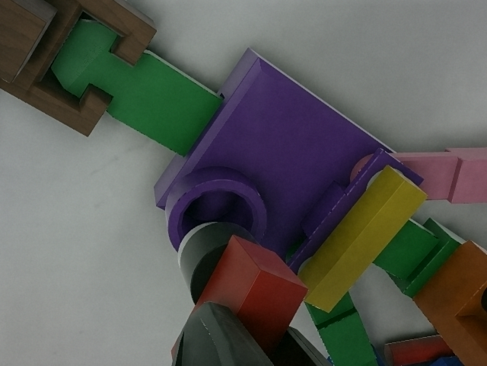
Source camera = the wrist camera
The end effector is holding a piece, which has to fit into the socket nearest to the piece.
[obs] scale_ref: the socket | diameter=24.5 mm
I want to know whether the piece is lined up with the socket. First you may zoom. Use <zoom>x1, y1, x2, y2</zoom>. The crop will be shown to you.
<zoom>70, 116, 320, 366</zoom>
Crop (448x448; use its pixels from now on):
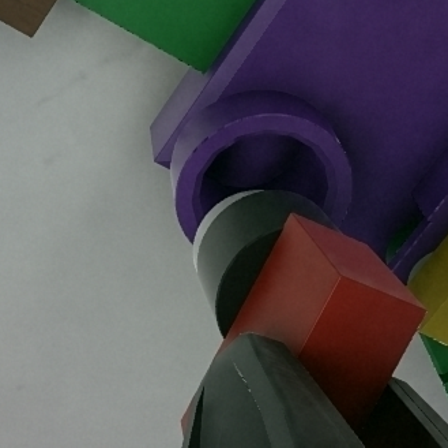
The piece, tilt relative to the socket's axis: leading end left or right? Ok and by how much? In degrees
Left, 7 degrees
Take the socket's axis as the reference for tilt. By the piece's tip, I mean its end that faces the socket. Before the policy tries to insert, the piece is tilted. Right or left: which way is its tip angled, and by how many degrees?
Left, 7 degrees
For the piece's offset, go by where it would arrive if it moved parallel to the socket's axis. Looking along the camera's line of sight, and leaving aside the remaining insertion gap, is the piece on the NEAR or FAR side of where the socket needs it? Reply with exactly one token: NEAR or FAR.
FAR
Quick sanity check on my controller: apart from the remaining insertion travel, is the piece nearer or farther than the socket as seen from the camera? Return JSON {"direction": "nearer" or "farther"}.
{"direction": "farther"}
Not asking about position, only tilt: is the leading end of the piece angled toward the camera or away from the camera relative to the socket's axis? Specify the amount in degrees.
Away, 9 degrees
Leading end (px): (249, 242)
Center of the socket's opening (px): (265, 196)
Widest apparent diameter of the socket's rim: 142 px
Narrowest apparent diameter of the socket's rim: 119 px
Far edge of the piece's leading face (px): (265, 291)
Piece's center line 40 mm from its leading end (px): (317, 354)
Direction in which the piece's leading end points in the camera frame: [-0.29, -0.25, 0.92]
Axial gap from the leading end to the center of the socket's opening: 12 mm
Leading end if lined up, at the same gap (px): (277, 230)
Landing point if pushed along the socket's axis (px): (240, 207)
